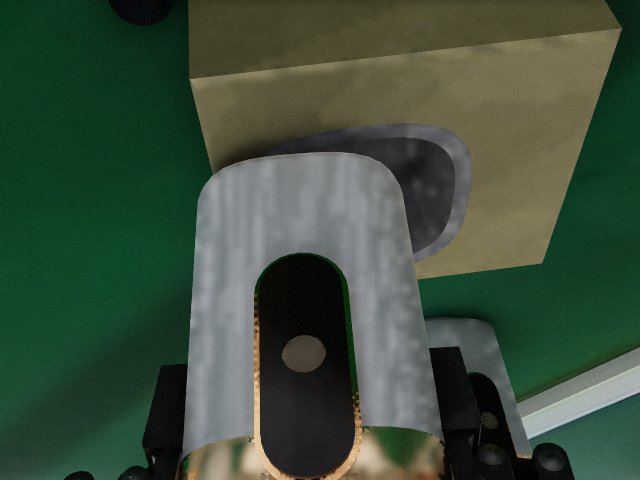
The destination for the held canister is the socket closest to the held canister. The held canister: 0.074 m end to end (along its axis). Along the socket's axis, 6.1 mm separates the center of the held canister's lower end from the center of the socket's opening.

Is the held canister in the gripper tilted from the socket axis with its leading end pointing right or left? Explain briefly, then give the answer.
Leading end at [302, 219]
50 mm back along its center line: [313, 410]
If it were straight, that would be at [328, 408]
The difference has a component of 15.6 px left
At about 4.92 px/mm, that's 15.6 / 4.92 = 3.2 mm
Its back end leans asin(3.2 / 50) = 4° that way, so its leading end points right
So: Right
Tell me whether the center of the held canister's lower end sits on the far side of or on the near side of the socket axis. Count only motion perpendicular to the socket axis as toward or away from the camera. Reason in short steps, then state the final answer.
Leading end at [302, 219], socket at [359, 209]
Gap along the axis ≈ 6.1 mm
Pushed straight in, it lands at [299, 200]
Its miss has a component of 18.8 px to the near side
Scale that way ≈ 2.53 px/mm
Offset = 18.8 / 2.53 = 7.4 mm
So: Near side
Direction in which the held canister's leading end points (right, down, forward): [-0.06, -0.79, 0.61]
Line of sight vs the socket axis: 51°
